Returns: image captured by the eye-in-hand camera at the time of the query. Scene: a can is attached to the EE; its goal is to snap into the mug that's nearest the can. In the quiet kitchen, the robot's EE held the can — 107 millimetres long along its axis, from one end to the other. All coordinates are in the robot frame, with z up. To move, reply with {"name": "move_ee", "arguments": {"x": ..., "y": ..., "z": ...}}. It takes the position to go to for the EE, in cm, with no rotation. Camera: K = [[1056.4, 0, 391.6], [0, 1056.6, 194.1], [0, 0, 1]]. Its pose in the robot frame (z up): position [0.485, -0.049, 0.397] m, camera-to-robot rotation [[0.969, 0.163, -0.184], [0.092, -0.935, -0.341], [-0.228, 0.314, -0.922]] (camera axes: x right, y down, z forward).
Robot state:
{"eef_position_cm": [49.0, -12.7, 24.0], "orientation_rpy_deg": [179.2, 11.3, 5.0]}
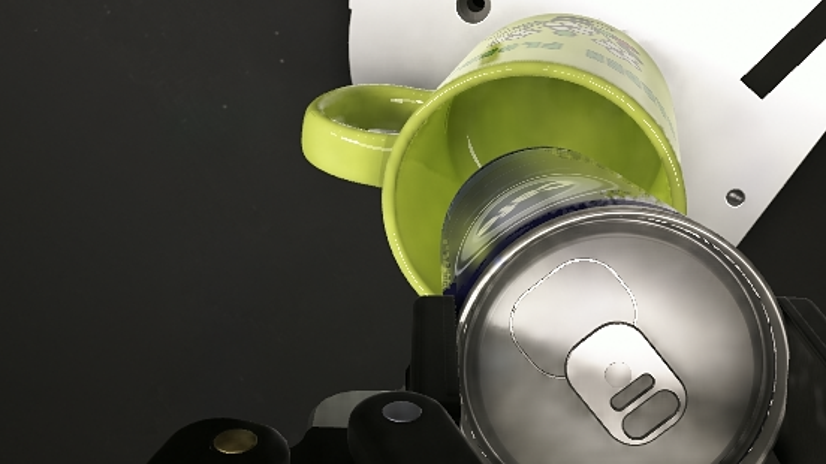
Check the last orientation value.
[179.2, 11.3, 5.0]

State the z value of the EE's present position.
24.0 cm

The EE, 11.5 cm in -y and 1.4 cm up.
{"name": "move_ee", "arguments": {"x": 49.0, "y": -24.2, "z": 25.4}}

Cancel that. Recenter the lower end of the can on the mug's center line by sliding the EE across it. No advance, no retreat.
{"name": "move_ee", "arguments": {"x": 48.4, "y": -13.1, "z": 24.0}}
